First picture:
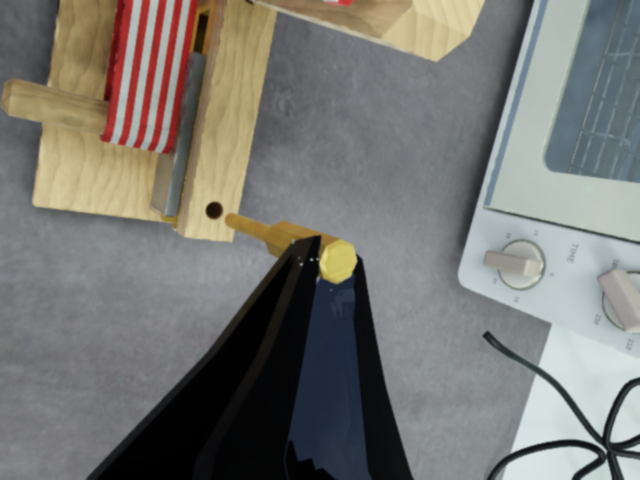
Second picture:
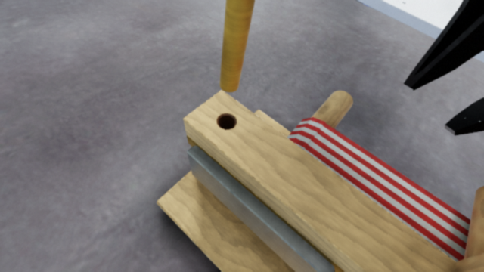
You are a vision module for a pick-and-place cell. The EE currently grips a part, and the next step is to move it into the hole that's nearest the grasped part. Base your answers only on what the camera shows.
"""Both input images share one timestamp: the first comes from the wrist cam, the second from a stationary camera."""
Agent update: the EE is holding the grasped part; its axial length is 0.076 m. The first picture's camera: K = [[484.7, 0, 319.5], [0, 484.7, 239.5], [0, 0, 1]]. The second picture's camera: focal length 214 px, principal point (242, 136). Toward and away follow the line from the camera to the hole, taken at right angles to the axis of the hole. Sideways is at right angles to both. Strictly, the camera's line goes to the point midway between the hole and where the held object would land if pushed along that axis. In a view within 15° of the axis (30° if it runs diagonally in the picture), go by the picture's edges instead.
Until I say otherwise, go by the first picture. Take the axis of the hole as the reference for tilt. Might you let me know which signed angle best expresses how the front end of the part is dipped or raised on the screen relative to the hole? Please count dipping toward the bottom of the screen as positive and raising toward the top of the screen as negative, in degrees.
+3°
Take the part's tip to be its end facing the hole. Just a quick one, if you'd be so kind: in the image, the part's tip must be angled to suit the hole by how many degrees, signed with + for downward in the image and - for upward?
-3°
